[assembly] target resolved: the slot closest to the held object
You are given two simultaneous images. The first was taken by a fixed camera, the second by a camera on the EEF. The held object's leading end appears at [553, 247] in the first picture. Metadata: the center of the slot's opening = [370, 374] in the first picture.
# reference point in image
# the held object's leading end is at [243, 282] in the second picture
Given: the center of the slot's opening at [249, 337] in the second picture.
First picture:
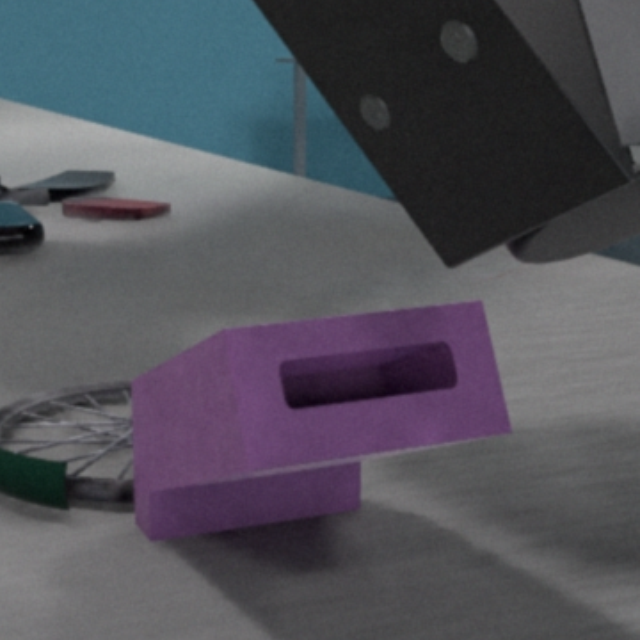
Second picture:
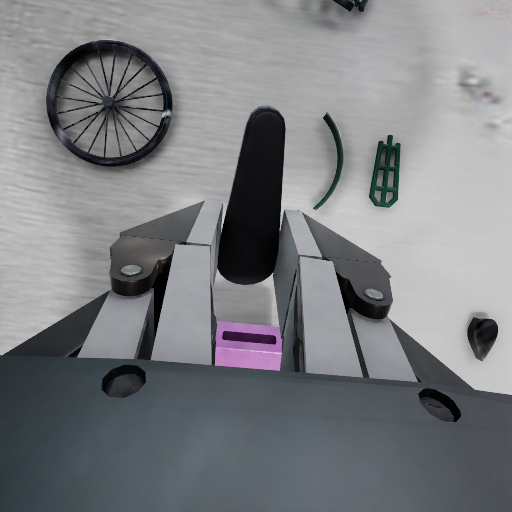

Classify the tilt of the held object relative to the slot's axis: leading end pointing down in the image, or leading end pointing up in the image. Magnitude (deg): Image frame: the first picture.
Down, 12°

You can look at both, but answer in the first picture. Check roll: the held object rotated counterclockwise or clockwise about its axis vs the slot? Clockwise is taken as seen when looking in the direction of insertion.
Counterclockwise

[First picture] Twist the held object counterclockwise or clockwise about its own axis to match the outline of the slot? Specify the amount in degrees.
Clockwise, 6°

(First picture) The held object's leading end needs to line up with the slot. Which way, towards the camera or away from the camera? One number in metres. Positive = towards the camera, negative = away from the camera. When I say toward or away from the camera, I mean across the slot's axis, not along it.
0.007

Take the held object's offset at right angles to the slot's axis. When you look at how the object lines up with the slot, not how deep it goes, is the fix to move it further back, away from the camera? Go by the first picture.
No
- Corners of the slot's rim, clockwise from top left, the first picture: [277, 361], [449, 340], [459, 387], [286, 410]
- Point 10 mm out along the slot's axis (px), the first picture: [409, 361]
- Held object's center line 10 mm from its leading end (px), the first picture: [610, 200]
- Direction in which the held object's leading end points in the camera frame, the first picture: [-0.18, 0.43, 0.88]
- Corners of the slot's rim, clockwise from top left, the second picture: [223, 330], [276, 335], [276, 344], [221, 339]
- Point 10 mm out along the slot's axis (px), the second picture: [251, 320]
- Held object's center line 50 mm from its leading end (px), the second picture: [260, 160]
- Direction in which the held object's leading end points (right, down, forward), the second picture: [-0.12, 0.78, 0.61]
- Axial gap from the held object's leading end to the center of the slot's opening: 0.034 m
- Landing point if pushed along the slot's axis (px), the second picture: [236, 347]
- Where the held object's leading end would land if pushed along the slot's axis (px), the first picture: [395, 314]
